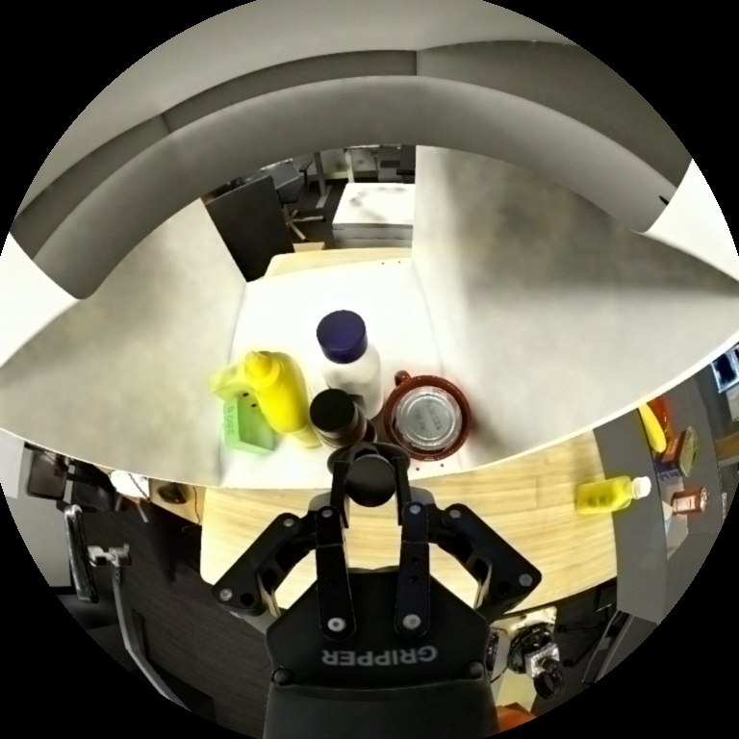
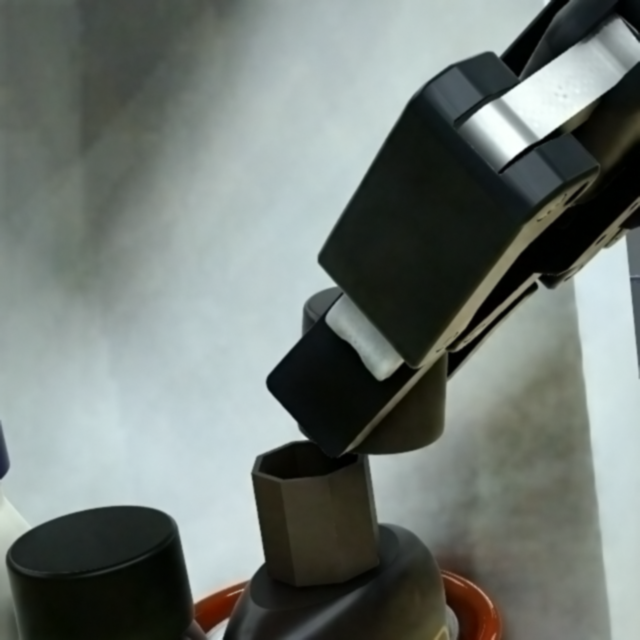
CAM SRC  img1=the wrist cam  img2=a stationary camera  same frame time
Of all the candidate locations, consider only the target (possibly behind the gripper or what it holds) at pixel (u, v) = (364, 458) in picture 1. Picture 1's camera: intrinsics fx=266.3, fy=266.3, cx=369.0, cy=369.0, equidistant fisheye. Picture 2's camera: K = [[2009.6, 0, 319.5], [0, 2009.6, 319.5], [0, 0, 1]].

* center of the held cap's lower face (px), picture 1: [371, 476]
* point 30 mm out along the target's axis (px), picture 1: [360, 452]
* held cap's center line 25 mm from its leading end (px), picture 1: [370, 481]
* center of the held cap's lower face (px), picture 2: [370, 426]
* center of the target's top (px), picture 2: [309, 458]
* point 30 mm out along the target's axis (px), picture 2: [287, 321]
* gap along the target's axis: 6.4 mm
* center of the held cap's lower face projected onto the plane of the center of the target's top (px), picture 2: [375, 455]
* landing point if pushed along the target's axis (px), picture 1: [371, 477]
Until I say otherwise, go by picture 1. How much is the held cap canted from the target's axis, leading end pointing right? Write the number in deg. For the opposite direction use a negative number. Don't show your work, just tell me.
-2.8
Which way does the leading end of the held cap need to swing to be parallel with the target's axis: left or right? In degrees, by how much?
right, 2.8 degrees
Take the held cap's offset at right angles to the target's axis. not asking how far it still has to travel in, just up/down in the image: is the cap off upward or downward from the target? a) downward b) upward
a
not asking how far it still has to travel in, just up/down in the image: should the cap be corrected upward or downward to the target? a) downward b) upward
b
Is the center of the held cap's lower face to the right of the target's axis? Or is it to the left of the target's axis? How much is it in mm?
right, 4.9 mm
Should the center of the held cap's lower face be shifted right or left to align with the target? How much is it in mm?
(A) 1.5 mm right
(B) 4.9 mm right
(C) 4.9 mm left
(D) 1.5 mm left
C
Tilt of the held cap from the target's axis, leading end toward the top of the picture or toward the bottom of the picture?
up
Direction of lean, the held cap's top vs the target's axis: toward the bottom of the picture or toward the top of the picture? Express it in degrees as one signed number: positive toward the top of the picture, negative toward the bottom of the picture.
-9.4
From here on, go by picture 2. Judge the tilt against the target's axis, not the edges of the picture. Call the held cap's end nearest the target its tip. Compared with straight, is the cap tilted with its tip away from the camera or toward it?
It's tilted with its tip away from the camera.
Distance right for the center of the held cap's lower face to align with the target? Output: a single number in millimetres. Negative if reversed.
-13.5
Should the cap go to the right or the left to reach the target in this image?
The left
